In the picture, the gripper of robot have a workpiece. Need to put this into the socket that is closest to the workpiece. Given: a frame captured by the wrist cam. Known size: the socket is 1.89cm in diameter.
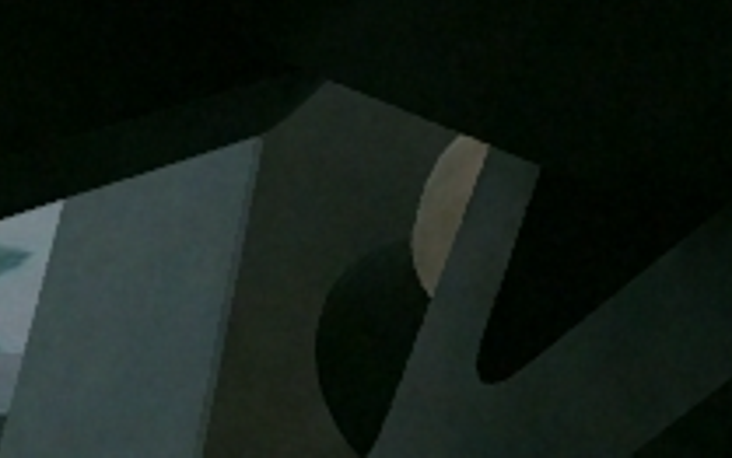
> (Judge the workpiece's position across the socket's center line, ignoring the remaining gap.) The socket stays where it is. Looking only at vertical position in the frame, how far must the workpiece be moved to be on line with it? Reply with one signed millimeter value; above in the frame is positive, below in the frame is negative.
-4.4 mm
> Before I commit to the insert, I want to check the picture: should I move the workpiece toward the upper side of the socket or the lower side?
Move it toward the lower side in the picture.
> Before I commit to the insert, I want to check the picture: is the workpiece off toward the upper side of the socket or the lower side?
It's off toward the upper side in the picture.
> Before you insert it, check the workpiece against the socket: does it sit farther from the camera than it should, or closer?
Farther
